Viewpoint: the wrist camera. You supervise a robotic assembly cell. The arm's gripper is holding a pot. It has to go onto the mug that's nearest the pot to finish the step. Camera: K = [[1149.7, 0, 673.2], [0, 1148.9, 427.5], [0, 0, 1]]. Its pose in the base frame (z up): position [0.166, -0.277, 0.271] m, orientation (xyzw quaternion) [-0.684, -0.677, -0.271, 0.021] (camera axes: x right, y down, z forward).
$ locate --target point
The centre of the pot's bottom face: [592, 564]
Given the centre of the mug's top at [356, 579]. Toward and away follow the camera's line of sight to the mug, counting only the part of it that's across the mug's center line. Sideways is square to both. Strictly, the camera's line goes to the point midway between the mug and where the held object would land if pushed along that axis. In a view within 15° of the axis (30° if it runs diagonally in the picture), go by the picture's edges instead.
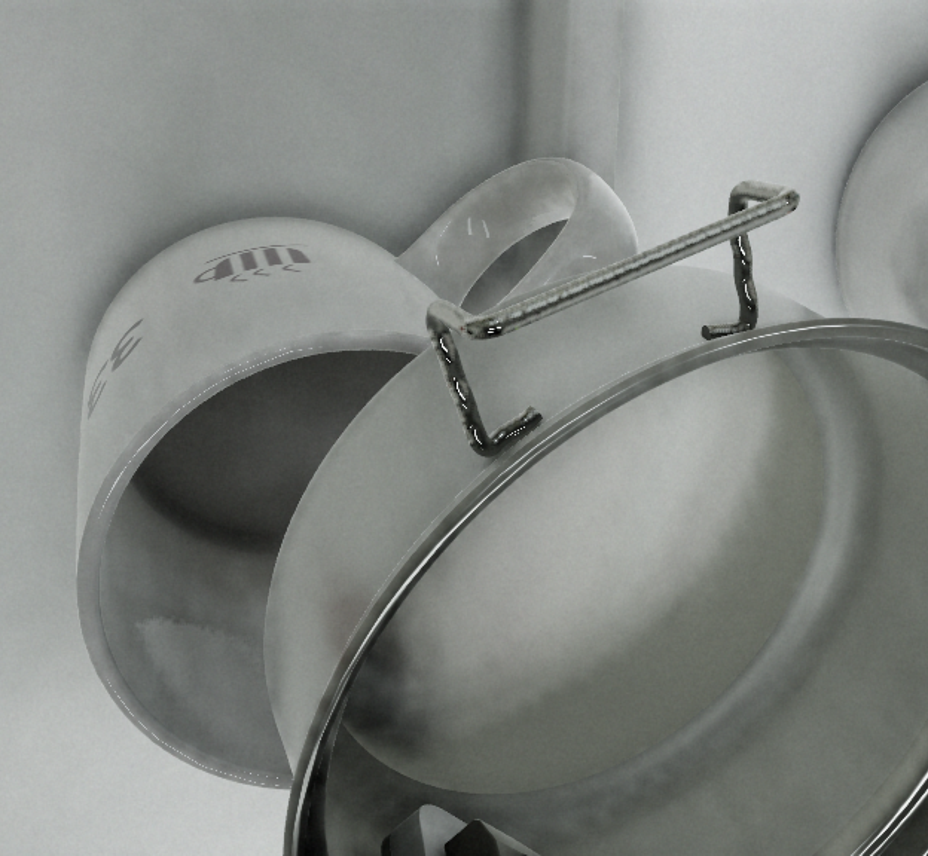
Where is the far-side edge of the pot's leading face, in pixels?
[672, 748]

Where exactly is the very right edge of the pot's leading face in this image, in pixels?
[837, 411]

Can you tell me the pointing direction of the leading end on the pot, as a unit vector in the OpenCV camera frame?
[-0.50, -0.43, 0.76]

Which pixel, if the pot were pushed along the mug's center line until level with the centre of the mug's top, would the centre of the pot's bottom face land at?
[517, 466]

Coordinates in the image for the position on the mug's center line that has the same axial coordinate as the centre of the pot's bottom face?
[401, 702]

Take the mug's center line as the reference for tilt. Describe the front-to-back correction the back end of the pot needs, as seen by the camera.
Leaning toward the camera

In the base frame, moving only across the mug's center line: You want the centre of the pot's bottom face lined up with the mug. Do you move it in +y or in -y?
-y

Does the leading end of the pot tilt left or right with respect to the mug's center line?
left

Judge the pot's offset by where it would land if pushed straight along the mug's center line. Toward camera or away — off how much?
4.2 mm toward the camera.

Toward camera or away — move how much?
4.2 mm away from the camera.

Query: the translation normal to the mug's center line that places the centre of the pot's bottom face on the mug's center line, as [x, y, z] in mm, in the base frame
[16.8, -26.3, 0.0]

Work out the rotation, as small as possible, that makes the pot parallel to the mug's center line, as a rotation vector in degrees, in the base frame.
[7, -6, 0]

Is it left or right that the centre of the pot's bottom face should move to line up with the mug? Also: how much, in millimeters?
31.0 mm left

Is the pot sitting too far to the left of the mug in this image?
No
